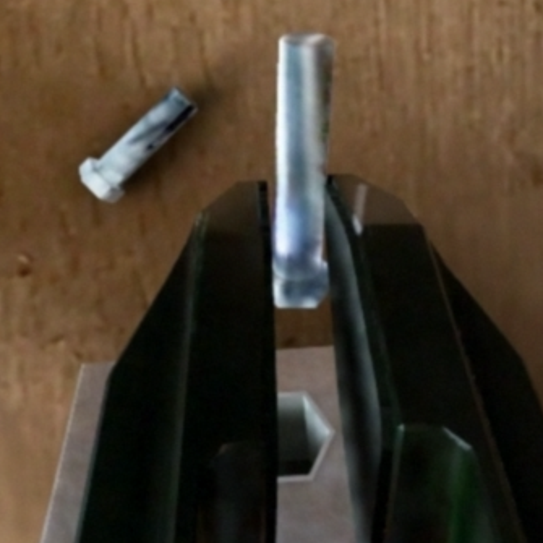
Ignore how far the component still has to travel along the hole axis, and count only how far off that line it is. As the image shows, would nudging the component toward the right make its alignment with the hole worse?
Yes
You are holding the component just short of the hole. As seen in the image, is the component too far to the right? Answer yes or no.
Yes
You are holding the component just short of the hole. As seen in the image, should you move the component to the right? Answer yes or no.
No
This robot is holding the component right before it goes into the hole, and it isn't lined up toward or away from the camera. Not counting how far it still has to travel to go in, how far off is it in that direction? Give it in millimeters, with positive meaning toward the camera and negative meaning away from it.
-3 mm
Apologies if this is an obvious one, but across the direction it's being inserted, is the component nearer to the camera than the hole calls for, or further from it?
further
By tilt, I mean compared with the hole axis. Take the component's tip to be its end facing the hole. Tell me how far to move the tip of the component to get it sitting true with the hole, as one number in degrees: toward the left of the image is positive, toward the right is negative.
-7°
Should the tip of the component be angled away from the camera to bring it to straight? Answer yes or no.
yes
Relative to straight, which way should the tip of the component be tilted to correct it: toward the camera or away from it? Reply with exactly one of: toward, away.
away
